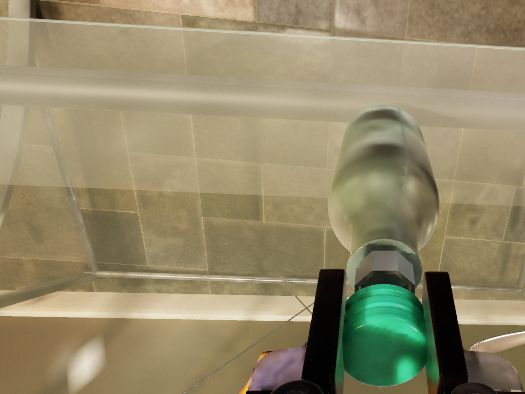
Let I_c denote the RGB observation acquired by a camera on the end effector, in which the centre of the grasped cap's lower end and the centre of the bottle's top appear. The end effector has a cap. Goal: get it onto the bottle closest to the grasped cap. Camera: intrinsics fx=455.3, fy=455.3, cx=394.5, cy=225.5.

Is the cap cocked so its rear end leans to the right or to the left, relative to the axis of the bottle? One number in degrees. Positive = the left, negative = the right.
-1
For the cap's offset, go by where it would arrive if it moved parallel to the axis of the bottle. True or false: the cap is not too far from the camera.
False
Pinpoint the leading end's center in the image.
(382, 318)
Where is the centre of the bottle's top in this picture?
(384, 296)
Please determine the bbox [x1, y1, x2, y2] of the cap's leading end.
[340, 283, 424, 350]
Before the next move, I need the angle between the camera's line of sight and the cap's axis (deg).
39 degrees
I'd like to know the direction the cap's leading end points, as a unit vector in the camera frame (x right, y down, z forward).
[-0.05, -0.47, 0.88]
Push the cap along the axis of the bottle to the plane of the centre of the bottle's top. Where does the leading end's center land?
(382, 300)
